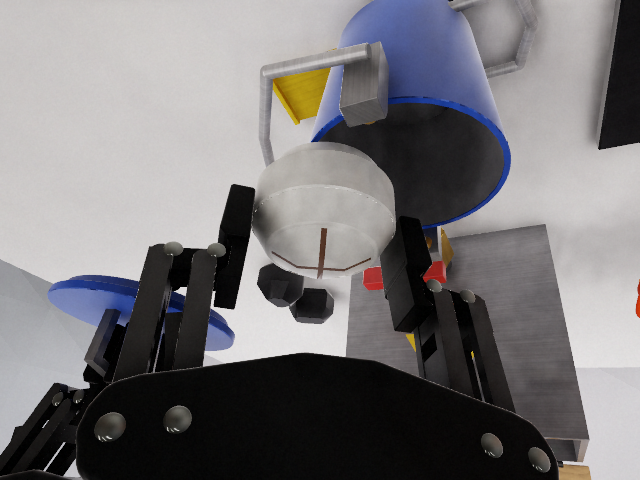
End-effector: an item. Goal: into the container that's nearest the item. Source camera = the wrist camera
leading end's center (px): [325, 179]
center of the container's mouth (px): [402, 177]
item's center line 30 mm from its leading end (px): [321, 256]
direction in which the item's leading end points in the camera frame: [0.05, -0.85, 0.52]
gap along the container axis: 1 mm
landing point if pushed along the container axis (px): [325, 175]
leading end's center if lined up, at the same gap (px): [402, 180]
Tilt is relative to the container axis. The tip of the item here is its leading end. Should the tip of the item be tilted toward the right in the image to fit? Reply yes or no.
yes
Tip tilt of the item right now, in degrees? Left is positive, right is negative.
+3°
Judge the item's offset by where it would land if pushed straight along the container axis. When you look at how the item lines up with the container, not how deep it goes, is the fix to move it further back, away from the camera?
No
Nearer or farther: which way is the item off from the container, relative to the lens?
Farther
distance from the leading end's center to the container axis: 26 mm
